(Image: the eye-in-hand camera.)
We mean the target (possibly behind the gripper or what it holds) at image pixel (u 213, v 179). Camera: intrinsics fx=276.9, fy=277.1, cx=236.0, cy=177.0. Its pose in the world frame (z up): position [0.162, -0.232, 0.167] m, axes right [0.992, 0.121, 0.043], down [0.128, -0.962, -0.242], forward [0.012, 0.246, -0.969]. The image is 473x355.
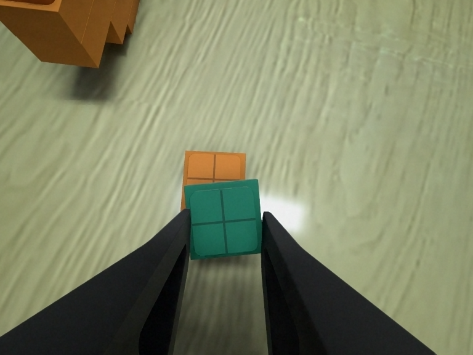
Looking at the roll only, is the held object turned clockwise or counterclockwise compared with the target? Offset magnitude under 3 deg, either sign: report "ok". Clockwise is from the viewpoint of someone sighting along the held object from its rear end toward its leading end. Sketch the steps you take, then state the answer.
Across its leading end, its midline runs from (190,219) to (259,213)
Matched to the target, that would run from (190,215) to (259,217)
So it's rolled about 7° counterclockwise
=> counterclockwise
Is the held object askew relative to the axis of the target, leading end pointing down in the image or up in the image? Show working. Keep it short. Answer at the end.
Leading end at (224,216)
10 mm back along its center line: (224,220)
If it were straight, that would be at (224,213)
The difference has a component of 6.2 px down in the image
At about 2.38 px/mm, that's 6.2 / 2.38 = 2.6 mm
Its rear end leans asin(2.6 / 10) = 15° that way, so its leading end points up in the image
=> up
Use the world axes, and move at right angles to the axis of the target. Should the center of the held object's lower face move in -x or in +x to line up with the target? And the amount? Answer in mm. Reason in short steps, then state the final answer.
Move right ≈ -5.6 mm, along [0.99, 0.12, 0.00]
Move down in the image ≈ -18.6 mm, along [0.12, -0.99, 0.00]
x: -5.6 × 0.99 + -18.6 × 0.12 = -7.8 mm
=> 7.8 mm -x
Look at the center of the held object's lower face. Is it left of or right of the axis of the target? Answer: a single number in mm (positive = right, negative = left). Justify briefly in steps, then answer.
Leading end at (224,216), target at (213,179)
Gap along the axis ≈ 5.3 mm
Pushed straight on, it lands at (224,217)
Its miss has a component of 11.6 px right
Scale that way ≈ 2.07 px/mm
Offset = 11.6 / 2.07 = 5.6 mm
=> +5.6
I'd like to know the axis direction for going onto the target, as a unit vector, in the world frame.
[0.00, 0.00, -1.00]
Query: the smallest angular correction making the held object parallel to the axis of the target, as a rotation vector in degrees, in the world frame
[-15, -1, 0]
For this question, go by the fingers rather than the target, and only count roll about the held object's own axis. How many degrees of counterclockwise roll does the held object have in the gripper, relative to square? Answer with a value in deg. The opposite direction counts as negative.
+7
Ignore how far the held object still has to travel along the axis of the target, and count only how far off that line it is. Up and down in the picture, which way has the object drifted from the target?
Down
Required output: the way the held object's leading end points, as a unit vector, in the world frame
[-0.01, 0.26, -0.97]
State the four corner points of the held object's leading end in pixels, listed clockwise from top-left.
(187,184), (256,178), (262,247), (193,253)
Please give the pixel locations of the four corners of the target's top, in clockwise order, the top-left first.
(188,152), (241,154), (240,207), (184,205)
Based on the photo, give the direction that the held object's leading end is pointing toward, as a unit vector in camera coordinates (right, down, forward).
[-0.02, -0.02, 1.00]
